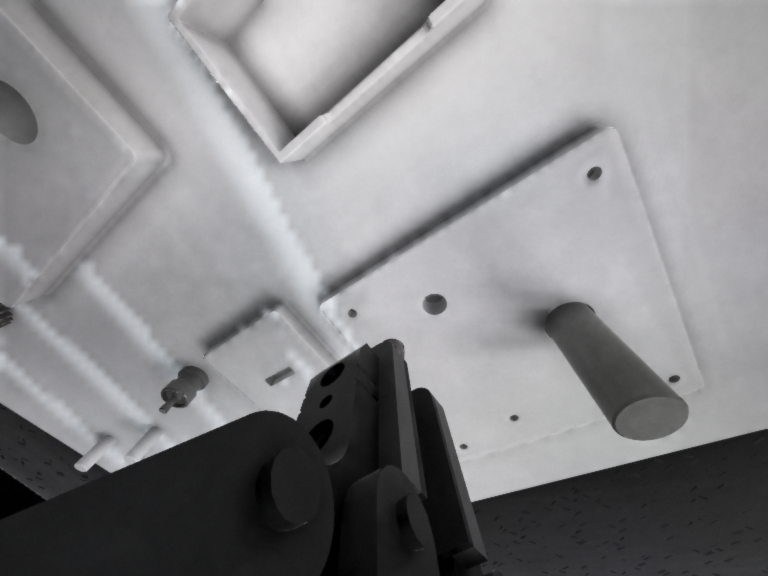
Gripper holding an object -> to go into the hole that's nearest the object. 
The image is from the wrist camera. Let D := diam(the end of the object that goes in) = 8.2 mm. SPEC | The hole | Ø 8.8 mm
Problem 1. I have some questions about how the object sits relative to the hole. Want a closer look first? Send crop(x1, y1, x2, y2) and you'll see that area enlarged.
crop(310, 250, 480, 420)
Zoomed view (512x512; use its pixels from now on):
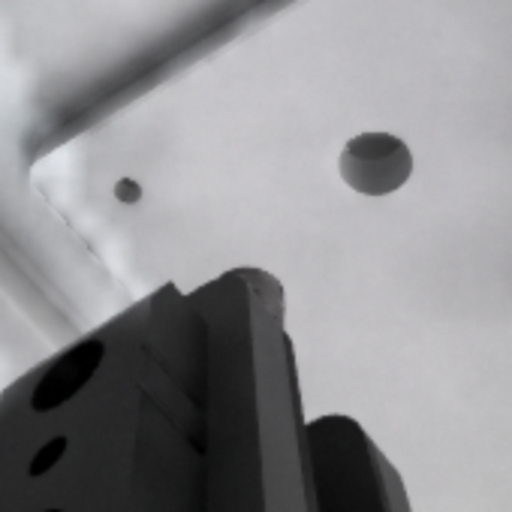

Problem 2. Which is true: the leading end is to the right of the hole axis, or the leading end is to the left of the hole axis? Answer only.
left

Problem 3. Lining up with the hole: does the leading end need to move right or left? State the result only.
right

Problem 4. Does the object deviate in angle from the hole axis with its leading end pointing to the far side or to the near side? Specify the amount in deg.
1.7° to the far side

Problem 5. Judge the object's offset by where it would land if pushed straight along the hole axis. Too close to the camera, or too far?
Too far.

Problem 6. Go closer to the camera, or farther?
Closer.

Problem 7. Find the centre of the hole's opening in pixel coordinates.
[374, 164]

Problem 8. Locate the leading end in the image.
[247, 297]

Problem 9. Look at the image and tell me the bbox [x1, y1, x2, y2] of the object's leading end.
[209, 265, 284, 327]

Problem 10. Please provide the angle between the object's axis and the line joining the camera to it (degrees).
37.1

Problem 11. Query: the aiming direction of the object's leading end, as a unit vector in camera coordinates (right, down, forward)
[0.08, -0.42, 0.90]

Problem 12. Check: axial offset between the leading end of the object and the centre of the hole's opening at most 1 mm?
no

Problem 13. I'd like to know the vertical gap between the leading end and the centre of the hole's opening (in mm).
20.2

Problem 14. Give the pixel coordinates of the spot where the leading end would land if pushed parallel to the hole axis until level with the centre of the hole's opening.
[259, 197]

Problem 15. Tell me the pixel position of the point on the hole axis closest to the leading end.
[384, 261]
